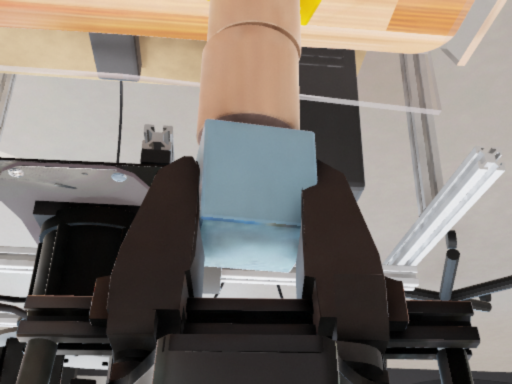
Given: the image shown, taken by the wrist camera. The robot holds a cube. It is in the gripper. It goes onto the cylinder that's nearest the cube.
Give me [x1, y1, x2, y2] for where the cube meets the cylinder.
[100, 80, 340, 320]
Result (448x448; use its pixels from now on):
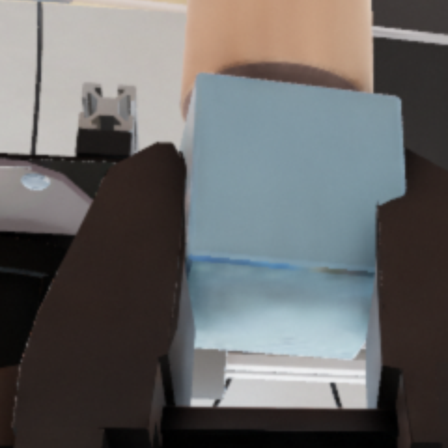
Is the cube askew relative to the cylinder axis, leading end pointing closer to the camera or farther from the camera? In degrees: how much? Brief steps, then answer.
If it were straight, the cube would be seen about 59° from end-on
It's seen about 57° from end-on
Its rear end leans 59 - 57 = 2° closer to the camera, so its leading end points farther from the camera
Answer: 2° farther
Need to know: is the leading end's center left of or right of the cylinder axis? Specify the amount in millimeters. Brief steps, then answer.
Leading end at (279, 139), cylinder at (276, 116)
Gap along the axis ≈ 3.4 mm
Pushed straight on, it lands at (280, 119)
Its miss has a component of 3.6 px right
Scale that way ≈ 6.64 px/mm
Offset = 3.6 / 6.64 = 0.5 mm
Answer: 0.5 mm right
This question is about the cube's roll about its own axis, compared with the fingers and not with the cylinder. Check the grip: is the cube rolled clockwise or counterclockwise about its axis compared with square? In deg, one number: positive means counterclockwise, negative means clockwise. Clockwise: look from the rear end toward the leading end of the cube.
-11
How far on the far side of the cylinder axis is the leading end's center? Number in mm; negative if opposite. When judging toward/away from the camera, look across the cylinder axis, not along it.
0.8
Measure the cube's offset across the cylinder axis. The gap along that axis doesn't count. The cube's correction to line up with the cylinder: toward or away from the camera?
Toward
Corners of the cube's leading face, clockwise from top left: (196, 68), (401, 94), (349, 197), (172, 178)
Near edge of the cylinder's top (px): (277, 60)
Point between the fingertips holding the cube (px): (282, 198)
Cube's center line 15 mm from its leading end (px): (278, 227)
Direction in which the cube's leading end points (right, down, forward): [0.01, -0.87, 0.48]
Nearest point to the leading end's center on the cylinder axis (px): (276, 136)
